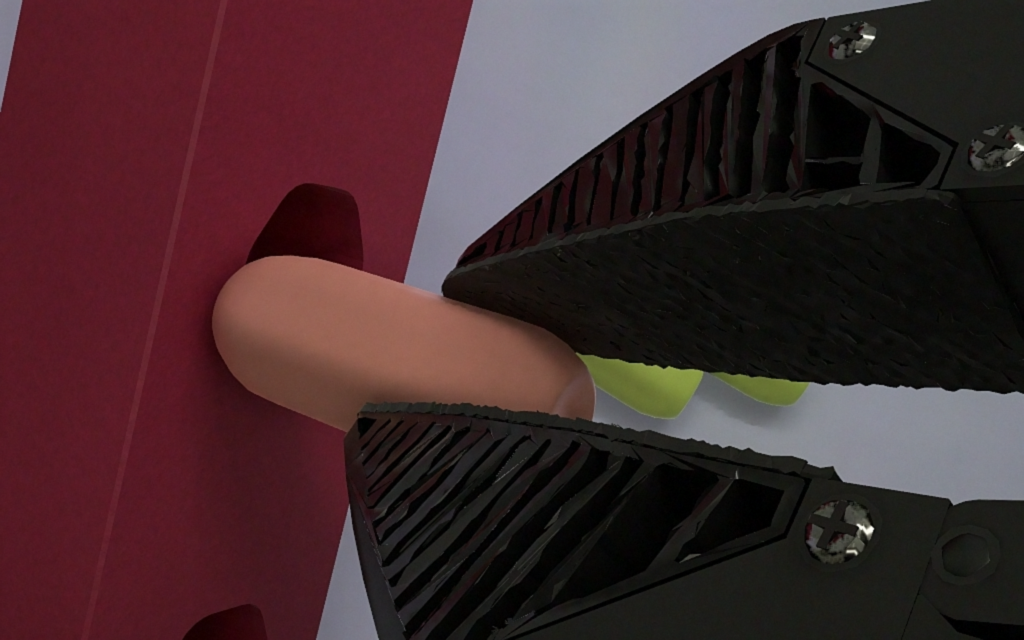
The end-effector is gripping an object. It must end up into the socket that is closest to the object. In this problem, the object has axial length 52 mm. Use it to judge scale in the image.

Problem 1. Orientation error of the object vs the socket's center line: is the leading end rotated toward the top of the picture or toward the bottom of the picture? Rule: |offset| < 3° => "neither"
neither
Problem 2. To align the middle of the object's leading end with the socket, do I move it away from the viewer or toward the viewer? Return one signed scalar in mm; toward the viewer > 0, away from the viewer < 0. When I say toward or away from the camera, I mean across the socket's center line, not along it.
-11
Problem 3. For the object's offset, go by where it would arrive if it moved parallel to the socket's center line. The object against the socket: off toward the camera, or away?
toward the camera
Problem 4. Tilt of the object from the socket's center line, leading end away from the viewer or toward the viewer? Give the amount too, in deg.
away, 1°
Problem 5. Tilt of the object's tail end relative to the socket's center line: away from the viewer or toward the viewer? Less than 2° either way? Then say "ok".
ok
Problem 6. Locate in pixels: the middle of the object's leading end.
(246, 310)
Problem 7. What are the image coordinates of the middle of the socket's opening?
(307, 268)
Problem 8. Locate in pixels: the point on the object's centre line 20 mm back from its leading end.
(356, 349)
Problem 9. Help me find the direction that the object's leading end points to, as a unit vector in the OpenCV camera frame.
[-0.83, -0.26, 0.49]
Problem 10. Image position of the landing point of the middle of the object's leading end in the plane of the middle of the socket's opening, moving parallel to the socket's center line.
(240, 308)
